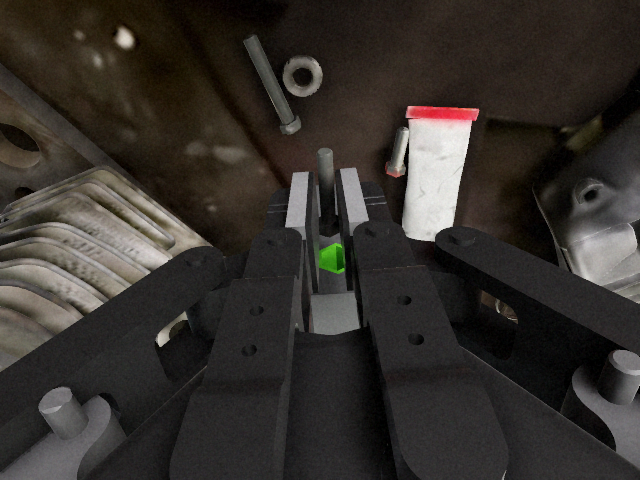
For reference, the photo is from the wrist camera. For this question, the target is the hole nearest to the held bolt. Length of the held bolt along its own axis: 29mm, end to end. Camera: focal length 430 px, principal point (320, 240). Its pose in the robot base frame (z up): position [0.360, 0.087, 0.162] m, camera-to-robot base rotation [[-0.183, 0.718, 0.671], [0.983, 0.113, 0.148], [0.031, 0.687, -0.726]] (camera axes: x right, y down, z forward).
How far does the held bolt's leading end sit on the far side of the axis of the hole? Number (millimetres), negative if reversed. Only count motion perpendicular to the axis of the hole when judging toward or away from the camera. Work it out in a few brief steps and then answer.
Leading end at (329, 230), hole at (336, 257)
Gap along the axis ≈ 17.8 mm
Pushed straight in, it lands at (331, 265)
Its miss has a component of 7.6 px nearer to the camera
Scale that way ≈ 1.92 px/mm
Offset = 7.6 / 1.92 = 4.0 mm
Final answer: -4.0
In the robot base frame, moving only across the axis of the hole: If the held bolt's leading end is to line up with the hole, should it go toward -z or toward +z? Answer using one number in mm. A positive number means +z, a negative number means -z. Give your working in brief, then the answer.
Move to the right ≈ 2.3 mm, along [-0.24, 0.97, 0.02]
Move further from the camera ≈ 4.0 mm, along [0.00, 0.02, -1.00]
z: 2.3 × 0.02 + 4.0 × -1.0 = -4.0 mm
Final answer: -4.0
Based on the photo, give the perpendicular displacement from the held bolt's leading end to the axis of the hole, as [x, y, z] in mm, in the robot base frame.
[-0.6, 2.3, -3.9]
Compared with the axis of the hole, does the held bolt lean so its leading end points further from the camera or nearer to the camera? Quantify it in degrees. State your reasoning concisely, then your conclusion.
If it were straight, the held bolt would be seen about 48° from end-on
It's seen about 54° from end-on
Its rear end leans 54 - 48 = 6° further from the camera, so its leading end points nearer to the camera
Final answer: Nearer, 6°
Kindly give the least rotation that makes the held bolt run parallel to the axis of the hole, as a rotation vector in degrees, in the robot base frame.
[-1, 6, -1]
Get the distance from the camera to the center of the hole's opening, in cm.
16.4 cm
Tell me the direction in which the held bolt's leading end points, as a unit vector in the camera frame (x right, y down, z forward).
[0.07, 0.79, 0.61]
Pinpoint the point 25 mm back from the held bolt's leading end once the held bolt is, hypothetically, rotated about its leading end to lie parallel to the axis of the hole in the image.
(325, 170)
